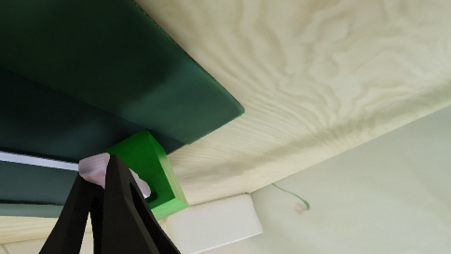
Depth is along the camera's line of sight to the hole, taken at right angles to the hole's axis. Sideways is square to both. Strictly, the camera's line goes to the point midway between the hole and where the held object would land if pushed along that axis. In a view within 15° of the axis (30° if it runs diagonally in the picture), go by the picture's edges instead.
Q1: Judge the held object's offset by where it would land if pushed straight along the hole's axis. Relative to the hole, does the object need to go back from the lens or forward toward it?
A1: Forward toward the lens, 2 mm.
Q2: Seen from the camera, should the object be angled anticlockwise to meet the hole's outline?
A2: Yes
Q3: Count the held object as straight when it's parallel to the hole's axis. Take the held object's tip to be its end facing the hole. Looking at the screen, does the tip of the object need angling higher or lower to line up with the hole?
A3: Higher
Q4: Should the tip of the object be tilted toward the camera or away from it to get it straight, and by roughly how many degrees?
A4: Away from the camera, 1.6°
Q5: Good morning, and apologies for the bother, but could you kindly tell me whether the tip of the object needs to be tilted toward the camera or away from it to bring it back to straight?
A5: Away
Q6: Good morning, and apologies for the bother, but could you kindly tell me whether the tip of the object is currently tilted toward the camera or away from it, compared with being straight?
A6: Toward
